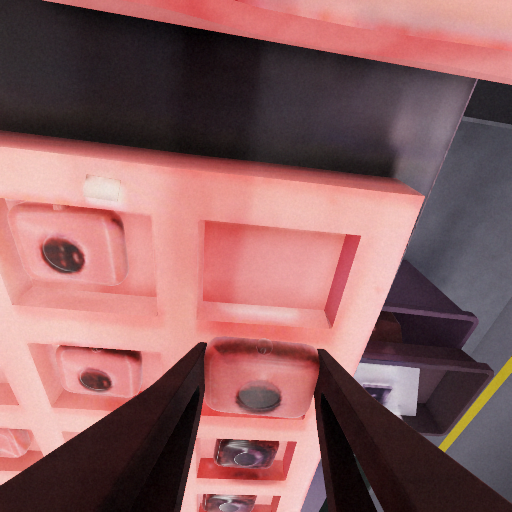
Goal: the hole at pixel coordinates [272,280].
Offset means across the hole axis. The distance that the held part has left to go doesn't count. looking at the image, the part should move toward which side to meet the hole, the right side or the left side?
the right side
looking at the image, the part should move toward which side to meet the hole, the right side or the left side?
the right side
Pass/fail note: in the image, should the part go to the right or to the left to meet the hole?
To the right
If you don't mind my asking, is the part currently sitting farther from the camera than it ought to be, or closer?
farther
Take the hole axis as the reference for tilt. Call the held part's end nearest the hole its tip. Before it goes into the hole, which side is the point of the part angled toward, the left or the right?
It's angled toward the right.
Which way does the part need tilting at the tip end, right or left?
Left
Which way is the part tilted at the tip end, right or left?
Right
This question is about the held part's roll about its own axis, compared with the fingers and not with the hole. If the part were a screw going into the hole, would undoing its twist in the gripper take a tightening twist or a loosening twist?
It would take a loosening twist of 2.9 degrees.
